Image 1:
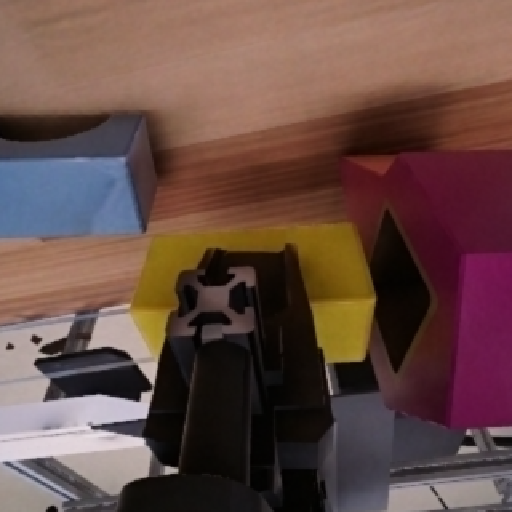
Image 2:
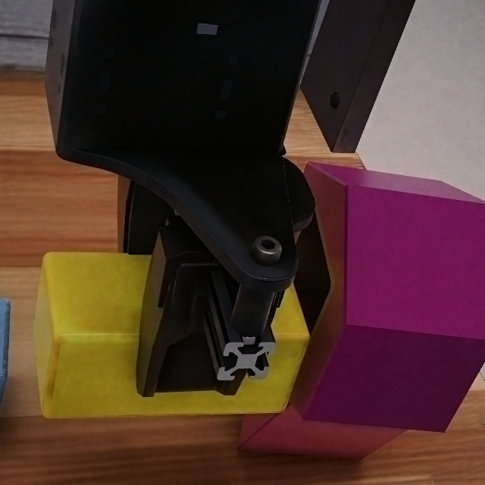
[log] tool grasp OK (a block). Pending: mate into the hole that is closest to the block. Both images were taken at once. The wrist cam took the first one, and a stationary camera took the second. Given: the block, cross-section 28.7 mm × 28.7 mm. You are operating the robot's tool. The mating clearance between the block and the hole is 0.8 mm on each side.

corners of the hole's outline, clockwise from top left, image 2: [312, 201], [331, 285], [294, 371], [279, 286]
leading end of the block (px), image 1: [361, 291]
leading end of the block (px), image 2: [286, 333]
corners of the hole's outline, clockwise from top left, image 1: [386, 205], [432, 299], [395, 376], [364, 284]
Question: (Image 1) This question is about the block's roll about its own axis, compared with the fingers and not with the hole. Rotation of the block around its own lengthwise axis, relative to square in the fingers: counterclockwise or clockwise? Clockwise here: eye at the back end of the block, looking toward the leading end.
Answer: clockwise
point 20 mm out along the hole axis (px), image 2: [227, 276]
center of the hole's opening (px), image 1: [390, 290]
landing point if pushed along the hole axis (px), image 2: [300, 335]
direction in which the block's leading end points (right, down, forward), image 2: [0.96, 0.01, 0.28]
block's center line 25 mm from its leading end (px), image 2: [188, 334]
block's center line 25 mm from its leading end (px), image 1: [273, 295]
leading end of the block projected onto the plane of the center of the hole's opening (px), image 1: [374, 290]
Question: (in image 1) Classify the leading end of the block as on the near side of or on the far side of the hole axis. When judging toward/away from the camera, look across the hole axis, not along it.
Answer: far side
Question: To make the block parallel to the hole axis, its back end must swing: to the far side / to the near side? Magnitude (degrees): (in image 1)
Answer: 6° to the near side
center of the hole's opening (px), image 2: [303, 285]
